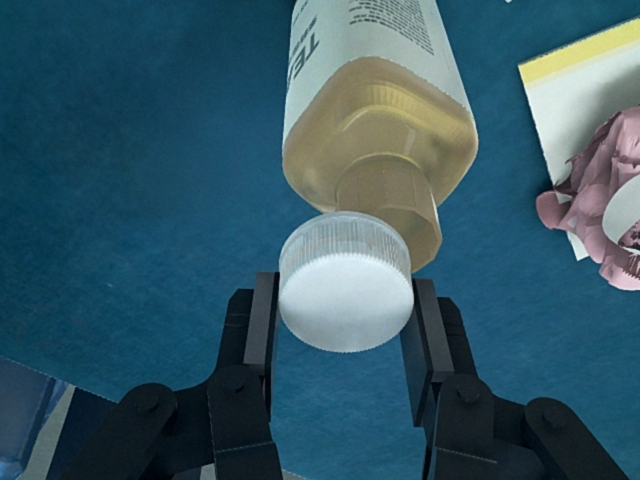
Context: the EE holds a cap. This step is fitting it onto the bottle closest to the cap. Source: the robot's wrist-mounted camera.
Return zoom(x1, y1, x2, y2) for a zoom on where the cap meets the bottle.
zoom(170, 80, 520, 430)
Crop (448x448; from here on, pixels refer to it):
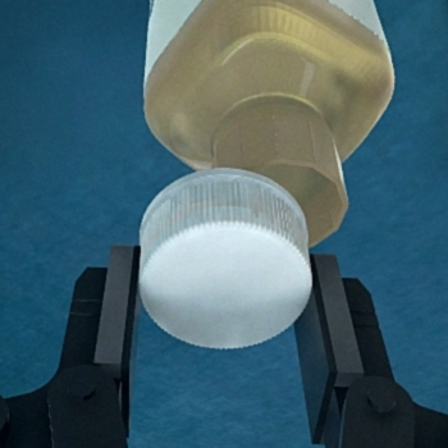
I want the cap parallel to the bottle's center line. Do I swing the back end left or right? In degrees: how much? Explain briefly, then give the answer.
Leading end at (223, 236)
10 mm back along its center line: (224, 265)
If it were straight, that would be at (224, 270)
The difference has a component of 0.5 px right
At about 4.58 px/mm, that's 0.5 / 4.58 = 0.1 mm
Its back end leans asin(0.1 / 10) = 1° that way, so its leading end points left
Answer: left, 1°
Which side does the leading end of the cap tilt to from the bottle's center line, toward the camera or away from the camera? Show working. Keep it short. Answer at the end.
If it were straight, the cap would be seen about 47° from end-on
It's seen about 39° from end-on
Its back end leans 47 - 39 = 8° toward the camera, so its leading end points away from the camera
Answer: away
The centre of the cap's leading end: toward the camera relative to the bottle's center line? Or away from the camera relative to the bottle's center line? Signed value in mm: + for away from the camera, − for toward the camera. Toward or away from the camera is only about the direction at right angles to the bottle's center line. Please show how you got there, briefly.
Leading end at (223, 236), bottle at (279, 209)
Gap along the axis ≈ 9.5 mm
Pushed straight on, it lands at (221, 206)
Its miss has a component of 7.0 px toward the camera
Scale that way ≈ 2.96 px/mm
Offset = 7.0 / 2.96 = 2.4 mm
Answer: -2.4
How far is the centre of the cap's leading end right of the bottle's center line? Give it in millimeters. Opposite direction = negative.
-13.6
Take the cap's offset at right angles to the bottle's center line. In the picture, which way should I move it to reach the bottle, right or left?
right
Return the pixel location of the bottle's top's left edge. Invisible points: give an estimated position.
(212, 214)
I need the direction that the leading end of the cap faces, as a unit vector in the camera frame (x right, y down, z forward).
[0.01, -0.59, 0.80]
